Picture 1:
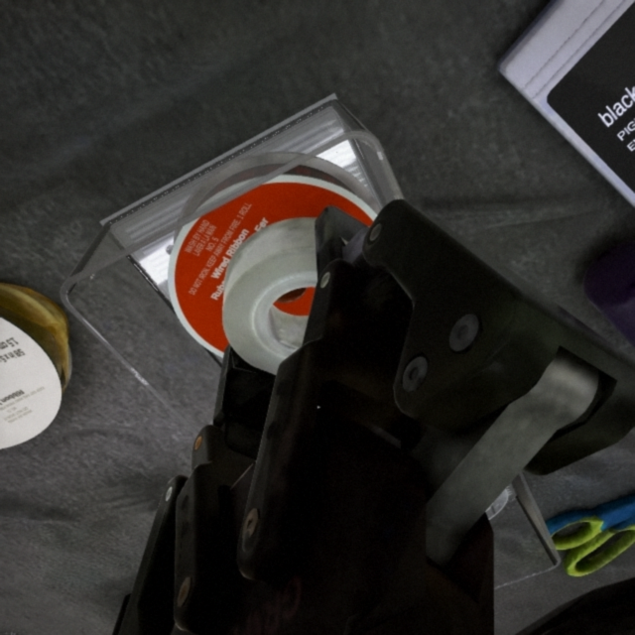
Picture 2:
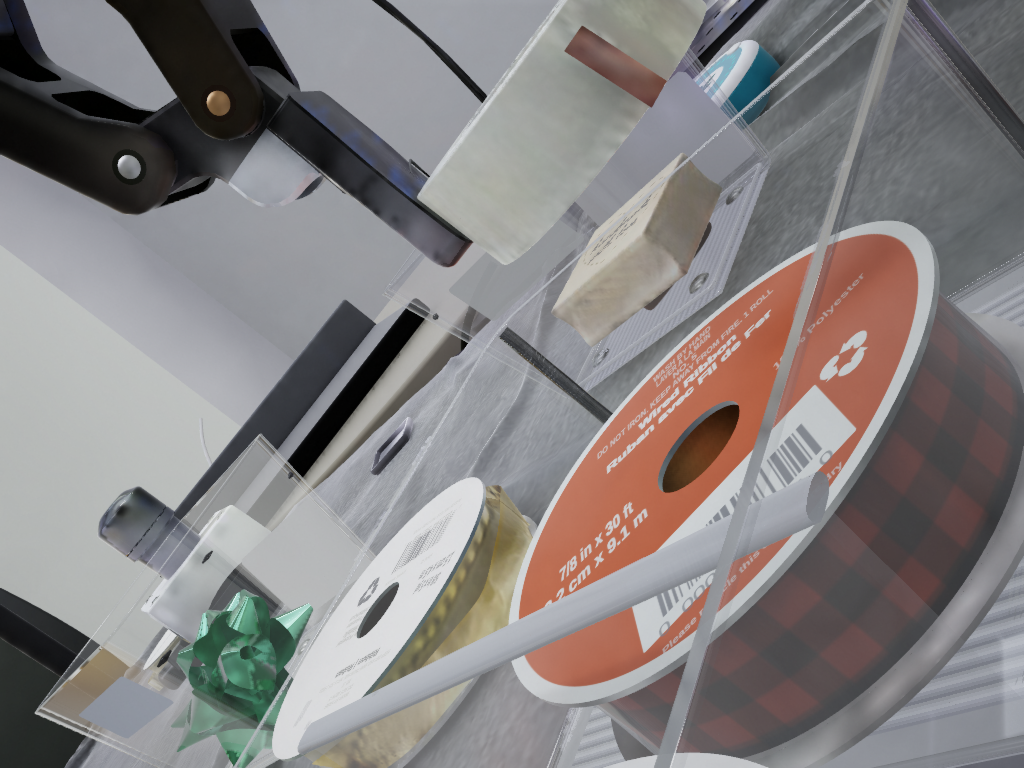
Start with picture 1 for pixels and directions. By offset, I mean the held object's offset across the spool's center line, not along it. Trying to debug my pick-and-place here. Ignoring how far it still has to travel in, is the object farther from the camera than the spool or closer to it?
Closer
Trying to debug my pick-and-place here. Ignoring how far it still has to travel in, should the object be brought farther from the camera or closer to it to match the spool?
Farther
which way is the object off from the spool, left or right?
right
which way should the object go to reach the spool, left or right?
left
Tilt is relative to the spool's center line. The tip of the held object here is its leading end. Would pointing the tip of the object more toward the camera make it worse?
Yes
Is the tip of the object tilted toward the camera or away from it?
toward
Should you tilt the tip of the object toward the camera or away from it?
away
